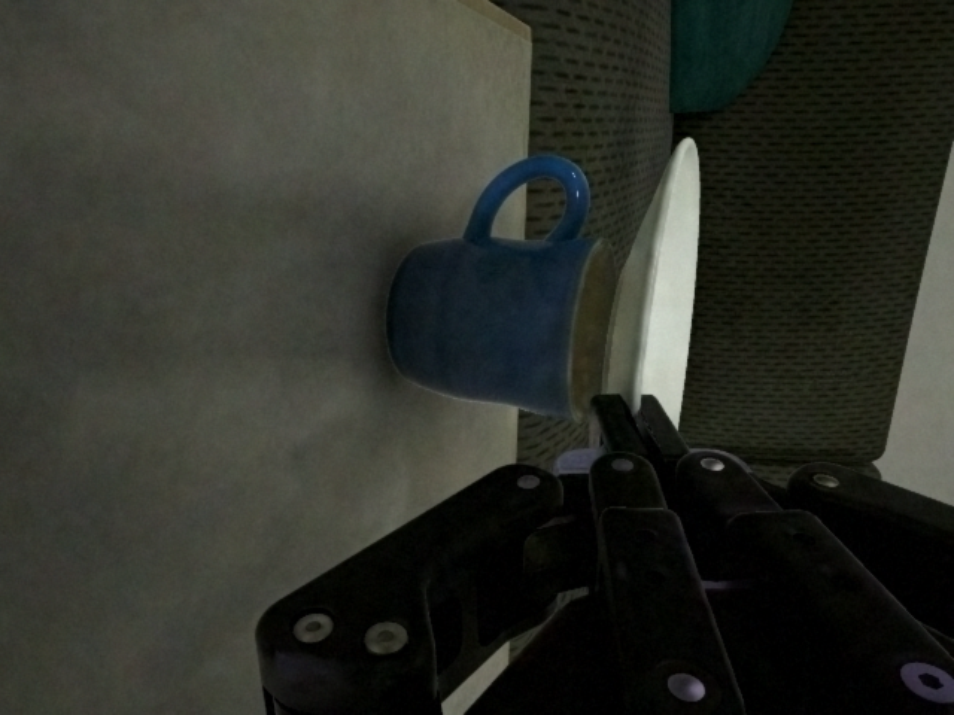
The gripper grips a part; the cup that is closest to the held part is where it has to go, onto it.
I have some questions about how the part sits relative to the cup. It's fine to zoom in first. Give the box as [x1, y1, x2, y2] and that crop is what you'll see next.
[440, 140, 830, 530]
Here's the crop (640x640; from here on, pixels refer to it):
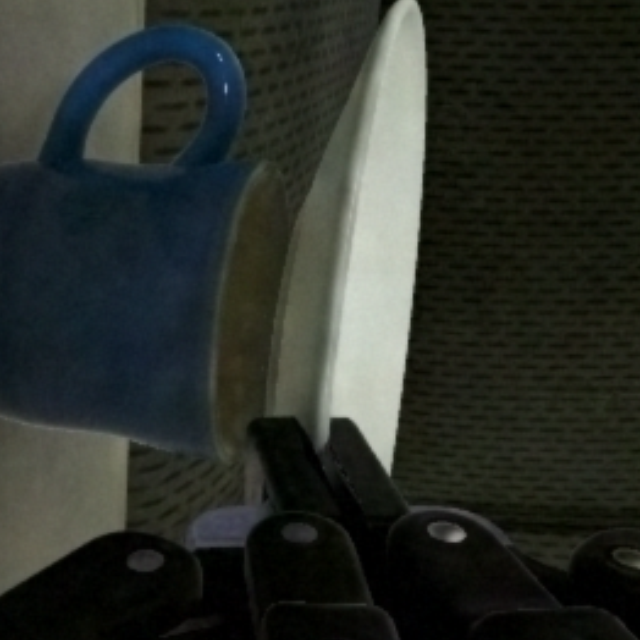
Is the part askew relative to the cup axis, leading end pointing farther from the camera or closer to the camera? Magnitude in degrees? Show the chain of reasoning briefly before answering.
If it were straight, the part would be seen about 81° from end-on
It's seen about 81° from end-on
Its back end leans 81 - 81 = 0°
=> 0°
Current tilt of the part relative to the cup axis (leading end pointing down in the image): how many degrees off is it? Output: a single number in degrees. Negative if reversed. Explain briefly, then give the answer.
Leading end at (300, 353)
10 mm back along its center line: (350, 359)
If it were straight, that would be at (350, 359)
The difference has a component of 0.3 px up in the image
At about 4.91 px/mm, that's 0.3 / 4.91 = 0.1 mm
Its back end leans asin(0.1 / 10) = 1° that way, so its leading end points down in the image
=> 1
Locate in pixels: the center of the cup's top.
(256, 314)
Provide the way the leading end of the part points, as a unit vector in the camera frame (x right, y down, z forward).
[-0.92, -0.11, 0.37]
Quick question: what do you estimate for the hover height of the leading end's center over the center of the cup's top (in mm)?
9.0 mm
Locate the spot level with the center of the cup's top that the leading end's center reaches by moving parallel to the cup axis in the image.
(257, 348)
